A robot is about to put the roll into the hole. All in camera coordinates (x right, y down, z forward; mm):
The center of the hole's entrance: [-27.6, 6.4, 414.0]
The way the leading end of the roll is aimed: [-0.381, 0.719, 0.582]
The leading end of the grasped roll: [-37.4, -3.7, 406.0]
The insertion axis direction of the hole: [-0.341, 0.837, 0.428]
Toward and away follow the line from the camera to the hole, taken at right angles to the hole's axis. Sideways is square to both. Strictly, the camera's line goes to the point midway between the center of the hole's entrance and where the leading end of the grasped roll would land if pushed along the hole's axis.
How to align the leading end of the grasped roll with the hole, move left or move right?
Right
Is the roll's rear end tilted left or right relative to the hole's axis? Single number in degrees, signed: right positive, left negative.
3.8
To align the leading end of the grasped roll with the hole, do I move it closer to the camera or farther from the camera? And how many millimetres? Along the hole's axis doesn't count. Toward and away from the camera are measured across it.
Farther, 3.7 mm
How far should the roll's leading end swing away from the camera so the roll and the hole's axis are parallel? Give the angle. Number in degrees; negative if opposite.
-10.7
